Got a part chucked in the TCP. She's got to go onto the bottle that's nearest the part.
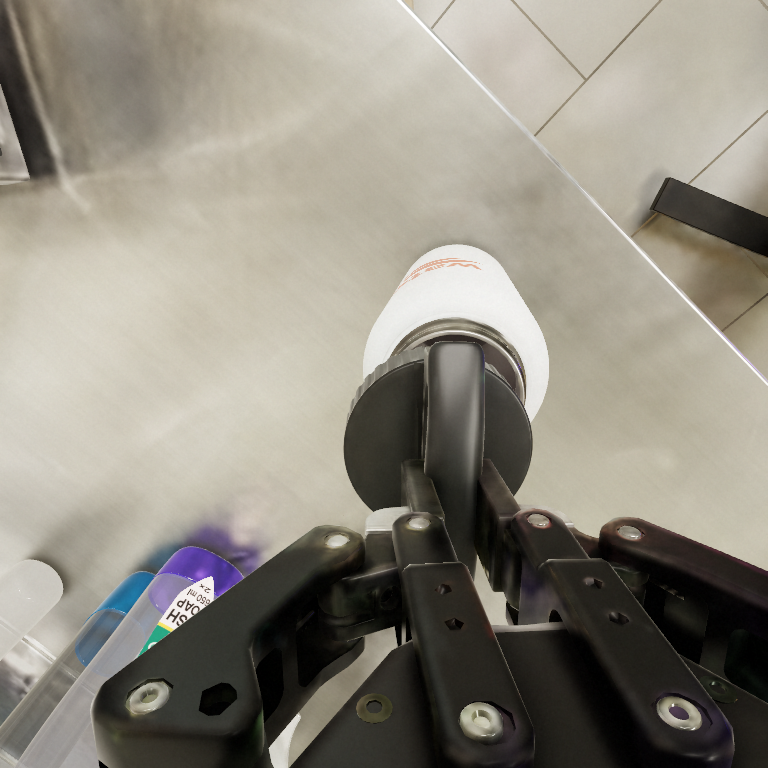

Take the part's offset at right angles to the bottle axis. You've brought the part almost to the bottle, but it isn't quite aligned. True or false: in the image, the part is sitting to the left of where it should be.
True
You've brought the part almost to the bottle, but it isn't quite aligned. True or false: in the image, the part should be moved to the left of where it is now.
False
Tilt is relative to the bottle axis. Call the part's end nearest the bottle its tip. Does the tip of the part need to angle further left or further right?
Further right
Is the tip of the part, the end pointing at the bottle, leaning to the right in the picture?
No
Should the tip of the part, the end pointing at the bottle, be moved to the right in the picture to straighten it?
Yes
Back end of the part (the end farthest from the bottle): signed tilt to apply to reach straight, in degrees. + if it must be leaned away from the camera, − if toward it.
3°
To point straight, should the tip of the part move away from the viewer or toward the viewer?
toward
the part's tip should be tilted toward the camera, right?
yes
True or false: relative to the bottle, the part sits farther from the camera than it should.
True
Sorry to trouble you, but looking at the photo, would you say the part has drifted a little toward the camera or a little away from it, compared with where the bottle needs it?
away
